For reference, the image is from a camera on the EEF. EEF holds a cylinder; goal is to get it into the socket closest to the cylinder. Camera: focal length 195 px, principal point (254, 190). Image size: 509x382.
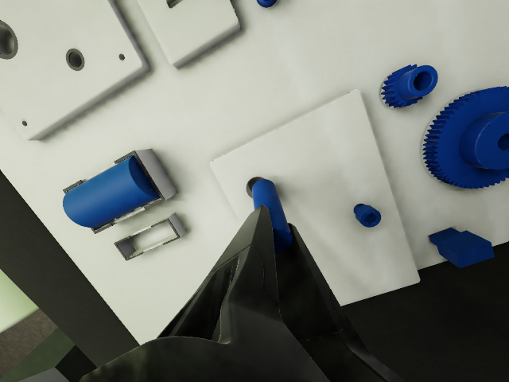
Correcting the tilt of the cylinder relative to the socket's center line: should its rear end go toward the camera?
Yes

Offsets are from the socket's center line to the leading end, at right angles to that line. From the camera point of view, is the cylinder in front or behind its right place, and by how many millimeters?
In front, 1.2 mm

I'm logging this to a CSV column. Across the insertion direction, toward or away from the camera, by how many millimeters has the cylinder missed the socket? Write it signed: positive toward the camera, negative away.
1.2

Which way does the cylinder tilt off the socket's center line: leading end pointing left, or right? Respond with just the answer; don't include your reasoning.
Left
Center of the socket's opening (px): (258, 188)
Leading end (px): (263, 189)
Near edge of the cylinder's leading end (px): (265, 178)
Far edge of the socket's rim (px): (256, 199)
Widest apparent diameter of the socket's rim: 24 px
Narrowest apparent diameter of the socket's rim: 23 px
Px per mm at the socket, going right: 1.4
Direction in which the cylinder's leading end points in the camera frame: [-0.07, -0.50, 0.86]

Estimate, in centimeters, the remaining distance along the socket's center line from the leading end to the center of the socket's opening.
Hard to tell at this size: roughly 0.00 to 0.70 cm. A closer look would help.
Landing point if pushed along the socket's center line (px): (263, 187)
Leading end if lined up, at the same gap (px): (257, 190)
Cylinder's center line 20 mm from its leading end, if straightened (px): (263, 198)
